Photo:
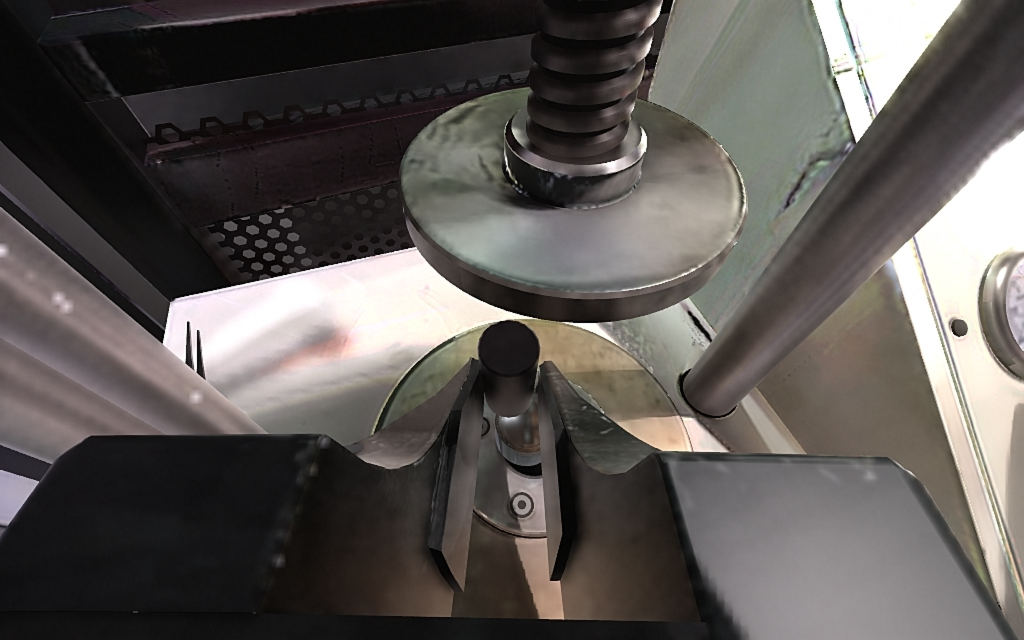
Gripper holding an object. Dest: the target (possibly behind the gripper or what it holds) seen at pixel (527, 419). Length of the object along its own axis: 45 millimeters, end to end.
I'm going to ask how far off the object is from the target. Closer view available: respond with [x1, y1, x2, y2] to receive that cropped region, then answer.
[370, 270, 610, 510]
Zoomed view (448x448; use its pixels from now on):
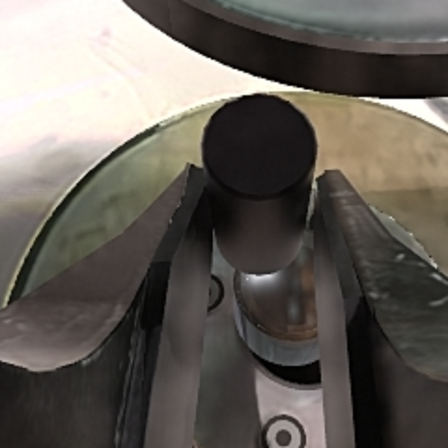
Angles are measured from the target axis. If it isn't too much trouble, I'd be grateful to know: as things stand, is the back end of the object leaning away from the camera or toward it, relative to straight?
Toward
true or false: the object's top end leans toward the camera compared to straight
true
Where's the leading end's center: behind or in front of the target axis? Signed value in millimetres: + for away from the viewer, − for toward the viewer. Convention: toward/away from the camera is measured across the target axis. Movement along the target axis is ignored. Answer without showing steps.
7.4
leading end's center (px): [259, 232]
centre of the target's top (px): [293, 278]
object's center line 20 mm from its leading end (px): [259, 199]
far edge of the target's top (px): [296, 223]
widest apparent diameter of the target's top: 121 px
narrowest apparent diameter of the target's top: 112 px
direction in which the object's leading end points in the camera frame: [0.00, 0.46, 0.89]
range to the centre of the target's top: 16.1 cm
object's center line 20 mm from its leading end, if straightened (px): [260, 182]
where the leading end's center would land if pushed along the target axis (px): [259, 241]
